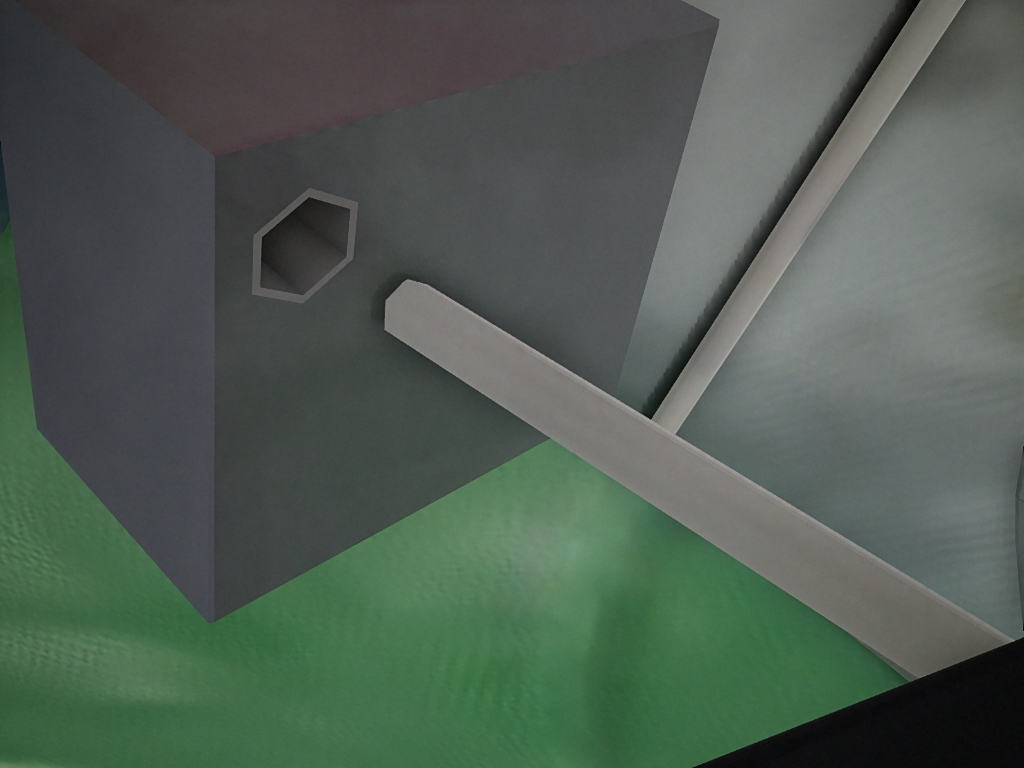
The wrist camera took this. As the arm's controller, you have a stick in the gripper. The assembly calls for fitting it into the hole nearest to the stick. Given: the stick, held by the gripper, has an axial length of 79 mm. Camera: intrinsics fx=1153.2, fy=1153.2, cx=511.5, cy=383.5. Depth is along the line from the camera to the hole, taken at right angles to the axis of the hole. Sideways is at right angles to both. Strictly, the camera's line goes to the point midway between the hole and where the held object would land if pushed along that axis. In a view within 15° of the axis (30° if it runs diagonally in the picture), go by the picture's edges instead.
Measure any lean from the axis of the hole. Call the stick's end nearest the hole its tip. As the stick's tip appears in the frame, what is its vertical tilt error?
Tip tilted down
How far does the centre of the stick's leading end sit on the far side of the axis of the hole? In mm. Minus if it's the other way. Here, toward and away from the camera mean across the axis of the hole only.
9.0
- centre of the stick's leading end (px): (402, 304)
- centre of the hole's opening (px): (305, 247)
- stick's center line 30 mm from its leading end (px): (789, 547)
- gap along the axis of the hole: 1.6 mm
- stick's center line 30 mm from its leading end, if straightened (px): (765, 588)
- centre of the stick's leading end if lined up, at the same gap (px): (321, 260)
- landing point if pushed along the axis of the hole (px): (386, 292)
